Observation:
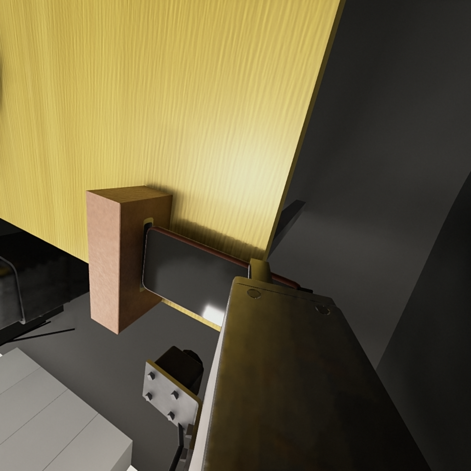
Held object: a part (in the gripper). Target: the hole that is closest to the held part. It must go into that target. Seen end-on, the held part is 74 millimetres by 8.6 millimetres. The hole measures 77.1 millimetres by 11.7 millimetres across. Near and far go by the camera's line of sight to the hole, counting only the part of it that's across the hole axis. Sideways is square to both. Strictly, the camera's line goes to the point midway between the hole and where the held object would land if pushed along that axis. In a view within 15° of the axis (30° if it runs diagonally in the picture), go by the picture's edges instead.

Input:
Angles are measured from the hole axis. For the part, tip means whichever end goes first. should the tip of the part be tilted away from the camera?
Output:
yes
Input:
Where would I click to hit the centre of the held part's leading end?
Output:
[146, 256]
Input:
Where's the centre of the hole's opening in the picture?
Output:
[146, 256]
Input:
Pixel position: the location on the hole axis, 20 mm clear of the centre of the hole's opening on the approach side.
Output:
[161, 263]
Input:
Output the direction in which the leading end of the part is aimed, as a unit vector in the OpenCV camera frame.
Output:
[-0.90, -0.34, 0.27]
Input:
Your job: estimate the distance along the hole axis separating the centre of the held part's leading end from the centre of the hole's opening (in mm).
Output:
2.0
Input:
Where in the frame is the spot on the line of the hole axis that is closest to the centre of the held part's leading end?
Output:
[147, 257]
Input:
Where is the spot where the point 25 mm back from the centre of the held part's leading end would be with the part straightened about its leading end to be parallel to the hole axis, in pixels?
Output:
[165, 265]
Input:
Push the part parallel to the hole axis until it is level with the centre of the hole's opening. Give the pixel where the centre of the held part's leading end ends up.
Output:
[144, 255]
